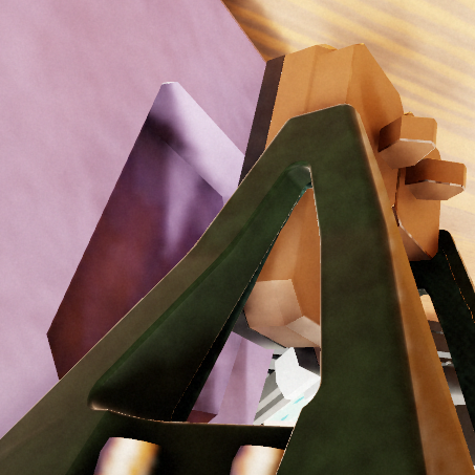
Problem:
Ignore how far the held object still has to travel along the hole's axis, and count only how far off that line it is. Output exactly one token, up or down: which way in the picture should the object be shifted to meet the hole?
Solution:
down
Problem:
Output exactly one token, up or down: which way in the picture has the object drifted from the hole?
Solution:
up
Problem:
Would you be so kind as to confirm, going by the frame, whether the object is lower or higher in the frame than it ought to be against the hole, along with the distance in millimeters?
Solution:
Higher, 9 mm
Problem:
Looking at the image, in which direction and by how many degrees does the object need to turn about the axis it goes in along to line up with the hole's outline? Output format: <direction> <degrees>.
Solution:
clockwise 3
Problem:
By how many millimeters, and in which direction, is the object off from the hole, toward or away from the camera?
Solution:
13 mm away from the camera
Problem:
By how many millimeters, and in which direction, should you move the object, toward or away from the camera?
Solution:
13 mm toward the camera
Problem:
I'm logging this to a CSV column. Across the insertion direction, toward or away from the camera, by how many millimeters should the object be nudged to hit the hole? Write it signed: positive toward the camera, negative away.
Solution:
13
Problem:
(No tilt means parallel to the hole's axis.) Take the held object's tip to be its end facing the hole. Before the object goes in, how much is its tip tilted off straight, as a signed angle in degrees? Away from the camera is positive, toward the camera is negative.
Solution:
+2°
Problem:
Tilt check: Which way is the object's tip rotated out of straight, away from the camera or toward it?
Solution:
The tip is rotated 2° away from the camera.
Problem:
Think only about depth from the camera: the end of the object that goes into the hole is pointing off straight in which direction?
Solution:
Away from the camera
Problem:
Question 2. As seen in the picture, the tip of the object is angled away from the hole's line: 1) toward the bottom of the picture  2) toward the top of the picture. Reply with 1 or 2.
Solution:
1
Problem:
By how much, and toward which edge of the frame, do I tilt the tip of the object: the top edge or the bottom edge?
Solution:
7° toward the top edge
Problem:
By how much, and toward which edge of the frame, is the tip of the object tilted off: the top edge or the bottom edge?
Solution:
7° toward the bottom edge
